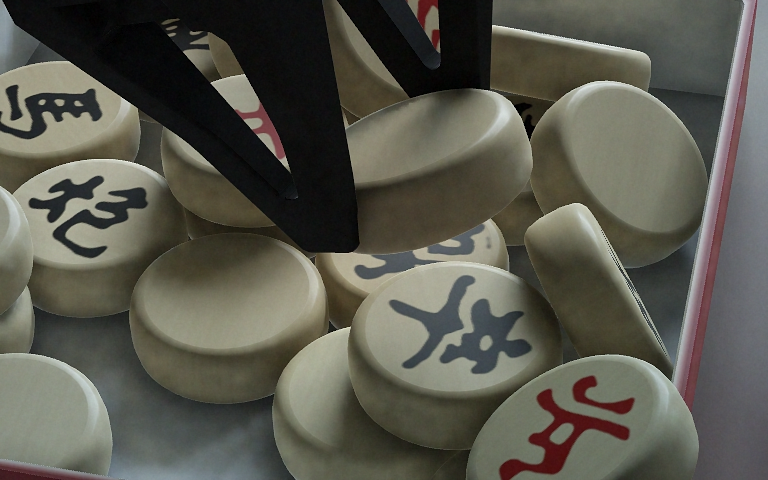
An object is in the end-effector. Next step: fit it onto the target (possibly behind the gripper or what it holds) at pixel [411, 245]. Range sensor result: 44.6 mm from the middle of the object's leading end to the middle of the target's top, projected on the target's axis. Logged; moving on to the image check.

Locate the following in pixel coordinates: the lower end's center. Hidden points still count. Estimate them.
(431, 203)

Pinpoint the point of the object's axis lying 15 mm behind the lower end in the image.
(407, 139)

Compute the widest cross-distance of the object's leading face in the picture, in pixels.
215 px

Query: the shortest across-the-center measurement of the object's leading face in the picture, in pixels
85 px

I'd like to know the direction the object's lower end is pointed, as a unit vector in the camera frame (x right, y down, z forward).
[0.33, 0.85, 0.40]

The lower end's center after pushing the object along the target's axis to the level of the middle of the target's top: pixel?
(434, 358)

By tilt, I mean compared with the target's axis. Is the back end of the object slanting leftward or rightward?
It slants leftward.

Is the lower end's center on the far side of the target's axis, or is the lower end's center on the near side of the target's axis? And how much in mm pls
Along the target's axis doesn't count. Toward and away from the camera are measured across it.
near side, 38 mm

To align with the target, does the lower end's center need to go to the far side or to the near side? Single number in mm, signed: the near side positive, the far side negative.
-38

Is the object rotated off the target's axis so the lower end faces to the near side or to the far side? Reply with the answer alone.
near side
